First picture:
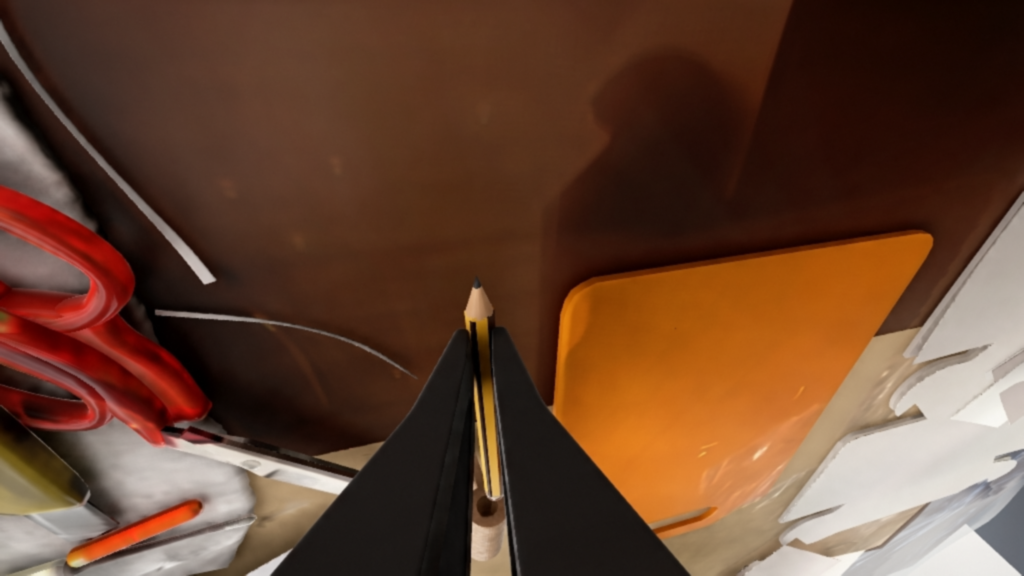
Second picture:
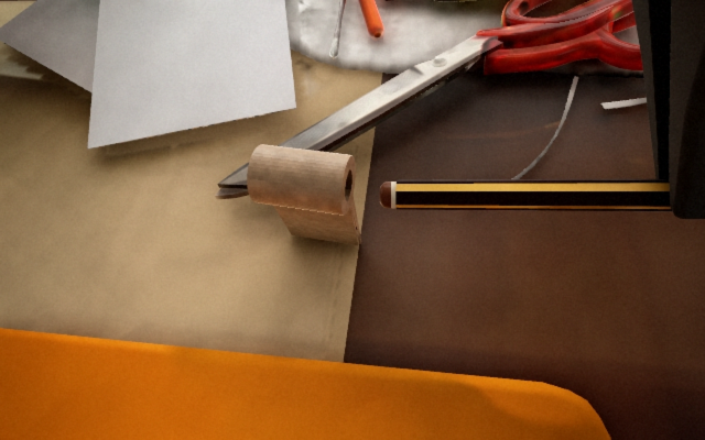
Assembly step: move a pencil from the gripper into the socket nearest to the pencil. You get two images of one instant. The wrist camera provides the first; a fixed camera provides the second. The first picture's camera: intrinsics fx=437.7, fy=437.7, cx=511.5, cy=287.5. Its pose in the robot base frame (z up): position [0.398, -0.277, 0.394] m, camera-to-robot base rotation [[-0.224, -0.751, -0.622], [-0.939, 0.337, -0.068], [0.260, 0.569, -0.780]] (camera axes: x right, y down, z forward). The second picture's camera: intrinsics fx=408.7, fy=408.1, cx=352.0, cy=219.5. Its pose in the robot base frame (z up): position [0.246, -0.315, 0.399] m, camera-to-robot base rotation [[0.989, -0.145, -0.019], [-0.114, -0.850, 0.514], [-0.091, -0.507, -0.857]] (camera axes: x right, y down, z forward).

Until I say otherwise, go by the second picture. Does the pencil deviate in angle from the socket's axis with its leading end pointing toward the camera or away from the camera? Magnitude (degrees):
toward, 2°
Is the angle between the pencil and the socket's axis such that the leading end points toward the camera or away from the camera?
toward
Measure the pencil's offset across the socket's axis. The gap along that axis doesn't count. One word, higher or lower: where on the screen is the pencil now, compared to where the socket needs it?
lower
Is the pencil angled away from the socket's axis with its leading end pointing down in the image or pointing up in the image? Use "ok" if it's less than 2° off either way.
down
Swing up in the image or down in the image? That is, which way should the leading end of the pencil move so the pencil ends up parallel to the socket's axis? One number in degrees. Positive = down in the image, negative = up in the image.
-8
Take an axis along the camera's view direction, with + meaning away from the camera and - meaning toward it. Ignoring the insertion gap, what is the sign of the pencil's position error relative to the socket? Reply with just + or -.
-
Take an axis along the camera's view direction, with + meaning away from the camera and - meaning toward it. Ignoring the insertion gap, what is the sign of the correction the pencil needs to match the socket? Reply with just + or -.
+
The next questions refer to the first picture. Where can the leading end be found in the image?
(495, 493)
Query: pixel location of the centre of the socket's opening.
(487, 505)
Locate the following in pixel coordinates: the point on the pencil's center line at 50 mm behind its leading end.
(487, 404)
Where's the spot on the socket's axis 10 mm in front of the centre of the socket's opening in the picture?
(489, 490)
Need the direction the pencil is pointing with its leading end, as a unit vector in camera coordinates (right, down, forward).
[0.02, 0.78, 0.62]
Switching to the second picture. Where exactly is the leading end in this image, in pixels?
(380, 194)
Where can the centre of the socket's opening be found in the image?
(348, 185)
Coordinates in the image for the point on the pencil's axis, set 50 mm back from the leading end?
(597, 195)
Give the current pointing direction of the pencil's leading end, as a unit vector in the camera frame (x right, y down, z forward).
[-0.99, -0.01, 0.16]
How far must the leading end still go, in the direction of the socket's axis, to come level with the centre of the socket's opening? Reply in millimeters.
9 mm
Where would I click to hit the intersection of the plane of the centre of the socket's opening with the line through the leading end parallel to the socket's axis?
(346, 190)
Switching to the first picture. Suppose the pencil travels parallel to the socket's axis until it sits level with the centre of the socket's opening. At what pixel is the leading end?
(493, 506)
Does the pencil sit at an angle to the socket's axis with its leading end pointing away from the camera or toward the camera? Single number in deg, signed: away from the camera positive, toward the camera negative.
5
